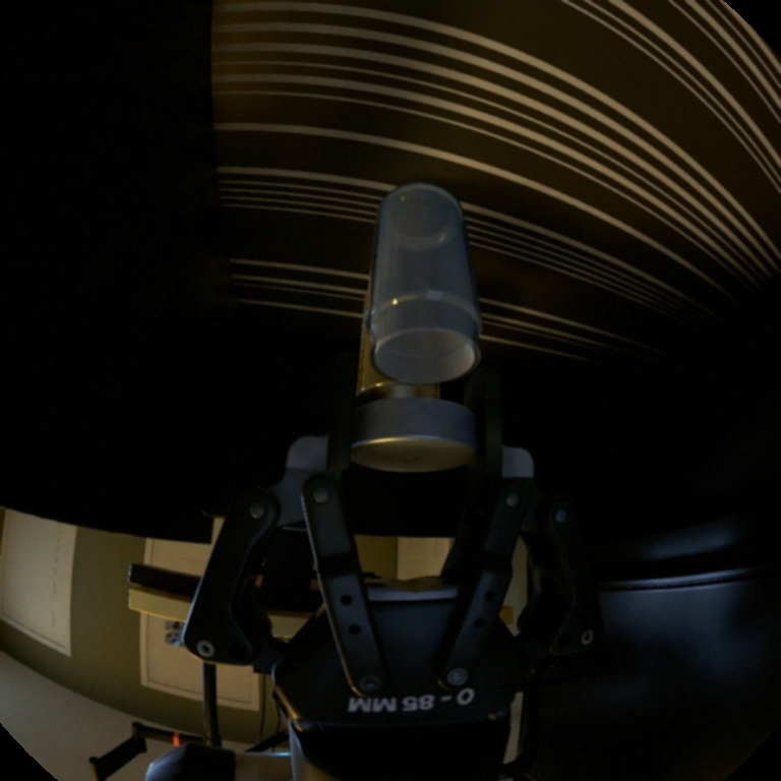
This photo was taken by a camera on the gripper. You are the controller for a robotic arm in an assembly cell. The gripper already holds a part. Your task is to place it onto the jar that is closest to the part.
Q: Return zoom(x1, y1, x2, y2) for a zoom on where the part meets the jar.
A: zoom(230, 190, 530, 490)
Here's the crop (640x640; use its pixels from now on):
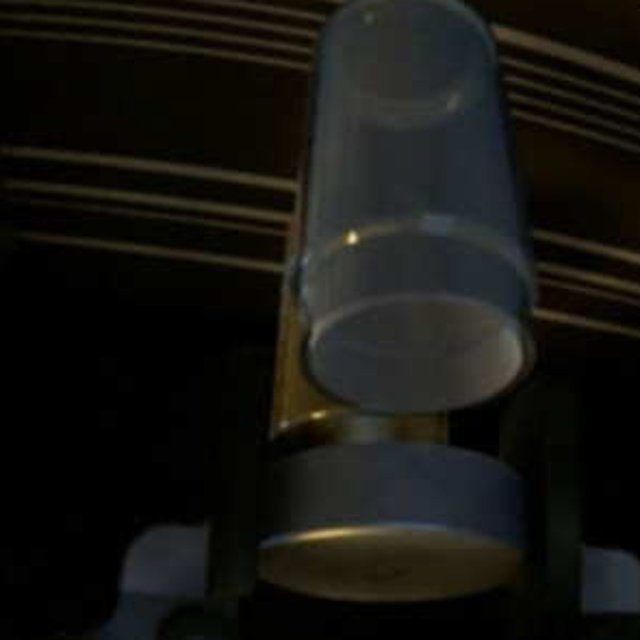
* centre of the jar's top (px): [414, 306]
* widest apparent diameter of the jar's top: 244 px
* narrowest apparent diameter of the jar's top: 143 px
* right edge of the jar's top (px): [536, 307]
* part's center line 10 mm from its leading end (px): [387, 554]
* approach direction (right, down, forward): [0.03, -0.90, 0.44]
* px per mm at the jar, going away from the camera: 3.4
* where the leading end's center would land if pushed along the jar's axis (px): [388, 336]

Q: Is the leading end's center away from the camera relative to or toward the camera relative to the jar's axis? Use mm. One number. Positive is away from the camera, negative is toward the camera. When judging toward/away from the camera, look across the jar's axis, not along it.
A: +9.1

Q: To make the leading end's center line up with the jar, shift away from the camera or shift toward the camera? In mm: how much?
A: toward, 9.1 mm
